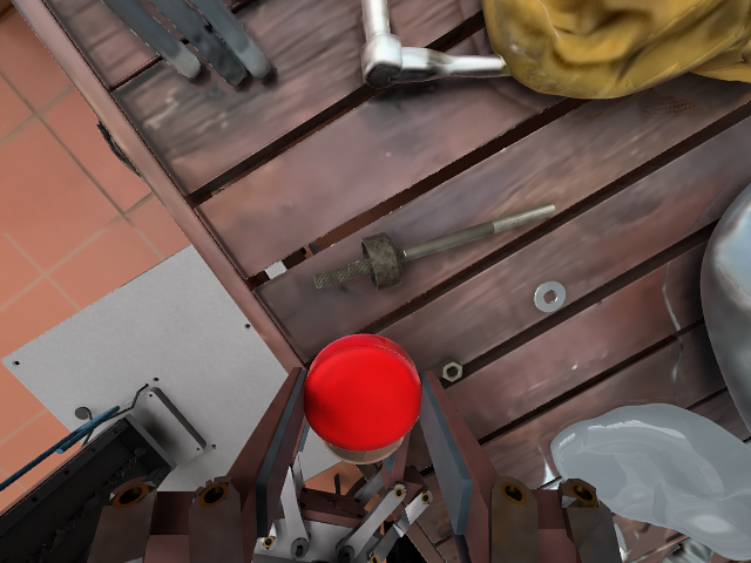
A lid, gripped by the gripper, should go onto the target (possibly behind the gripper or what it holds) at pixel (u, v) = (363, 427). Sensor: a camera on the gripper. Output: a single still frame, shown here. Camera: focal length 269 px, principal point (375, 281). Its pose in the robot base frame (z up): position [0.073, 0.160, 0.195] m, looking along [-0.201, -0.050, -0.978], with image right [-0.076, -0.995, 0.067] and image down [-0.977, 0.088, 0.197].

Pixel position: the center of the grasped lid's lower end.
(362, 385)

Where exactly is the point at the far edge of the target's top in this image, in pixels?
(364, 465)

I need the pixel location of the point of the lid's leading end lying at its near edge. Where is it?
(361, 333)

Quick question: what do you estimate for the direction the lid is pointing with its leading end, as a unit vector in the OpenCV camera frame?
[-0.06, -0.21, 0.98]

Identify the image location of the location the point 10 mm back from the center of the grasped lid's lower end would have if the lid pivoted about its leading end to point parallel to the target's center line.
(363, 397)

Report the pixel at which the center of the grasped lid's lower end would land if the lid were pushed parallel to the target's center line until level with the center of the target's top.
(362, 372)

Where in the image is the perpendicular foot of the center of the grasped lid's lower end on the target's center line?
(364, 444)

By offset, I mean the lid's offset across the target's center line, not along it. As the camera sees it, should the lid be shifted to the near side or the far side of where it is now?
the far side

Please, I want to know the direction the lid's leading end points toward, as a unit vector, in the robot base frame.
[0.01, -0.01, -1.00]
